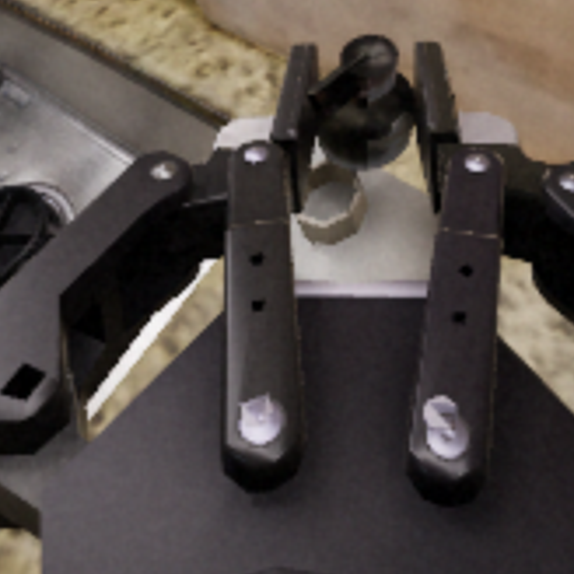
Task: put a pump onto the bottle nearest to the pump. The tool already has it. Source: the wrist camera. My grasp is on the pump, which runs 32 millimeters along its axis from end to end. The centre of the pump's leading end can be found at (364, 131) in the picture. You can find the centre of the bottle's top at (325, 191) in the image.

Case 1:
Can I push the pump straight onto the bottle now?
No. Swing the pump's top 11 degrees to the left and 4 degrees further from the camera, pivoting on its lower end. Move the pump 14 mm to the left and 9 mm nearer to the camera. Then guide it straight on.
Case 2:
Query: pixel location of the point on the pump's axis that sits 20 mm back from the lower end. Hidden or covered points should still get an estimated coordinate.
(367, 82)
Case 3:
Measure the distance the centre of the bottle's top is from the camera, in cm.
20.9 cm
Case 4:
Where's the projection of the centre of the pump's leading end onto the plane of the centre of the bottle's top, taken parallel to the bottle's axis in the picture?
(368, 145)
